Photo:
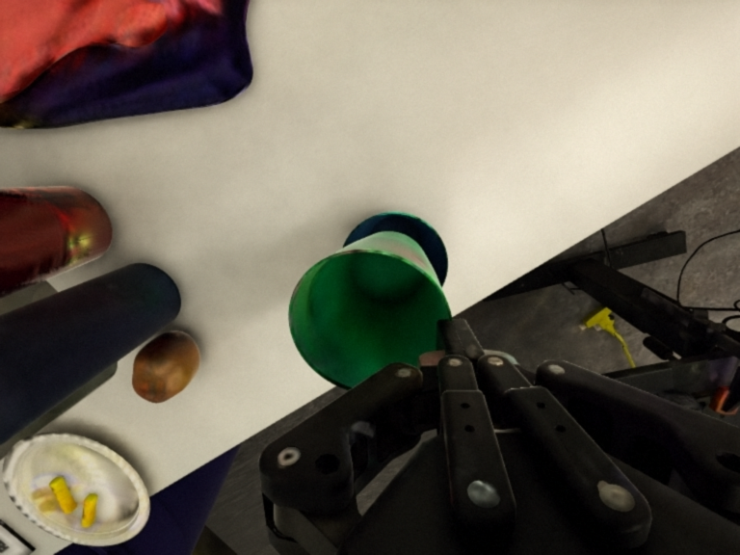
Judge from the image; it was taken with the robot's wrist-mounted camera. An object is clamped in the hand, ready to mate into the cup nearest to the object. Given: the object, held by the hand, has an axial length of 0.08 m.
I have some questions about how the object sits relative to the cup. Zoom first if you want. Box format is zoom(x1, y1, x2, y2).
zoom(280, 130, 490, 340)
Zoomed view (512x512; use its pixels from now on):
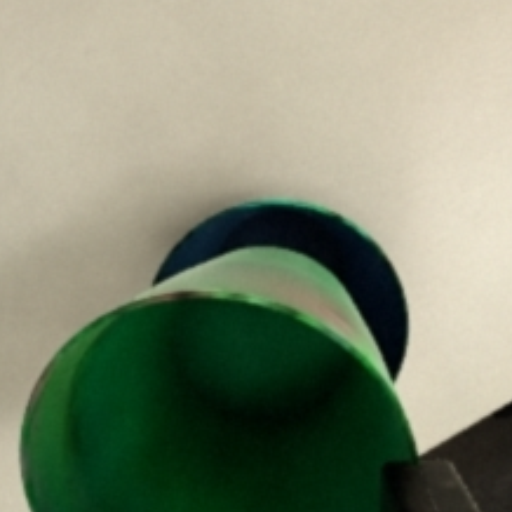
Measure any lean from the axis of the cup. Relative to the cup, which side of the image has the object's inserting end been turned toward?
Right
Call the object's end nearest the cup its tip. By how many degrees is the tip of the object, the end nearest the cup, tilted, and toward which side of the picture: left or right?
5° to the right
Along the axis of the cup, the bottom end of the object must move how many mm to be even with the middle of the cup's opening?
20.9 mm
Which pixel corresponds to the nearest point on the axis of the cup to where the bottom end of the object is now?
(274, 354)
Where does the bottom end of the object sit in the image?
(265, 337)
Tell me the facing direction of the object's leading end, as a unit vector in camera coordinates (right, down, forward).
[0.16, -0.38, 0.91]
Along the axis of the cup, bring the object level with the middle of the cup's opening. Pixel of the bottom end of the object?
(266, 317)
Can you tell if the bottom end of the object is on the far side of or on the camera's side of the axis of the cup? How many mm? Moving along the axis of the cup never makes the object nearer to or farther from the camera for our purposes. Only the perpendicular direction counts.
4.8 mm to the camera's side
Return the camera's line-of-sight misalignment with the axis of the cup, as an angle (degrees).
17
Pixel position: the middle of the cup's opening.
(275, 332)
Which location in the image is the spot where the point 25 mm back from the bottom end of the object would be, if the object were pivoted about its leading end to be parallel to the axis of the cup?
(263, 367)
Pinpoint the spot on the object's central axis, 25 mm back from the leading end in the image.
(253, 373)
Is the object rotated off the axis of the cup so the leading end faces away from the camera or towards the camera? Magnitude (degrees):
4° towards
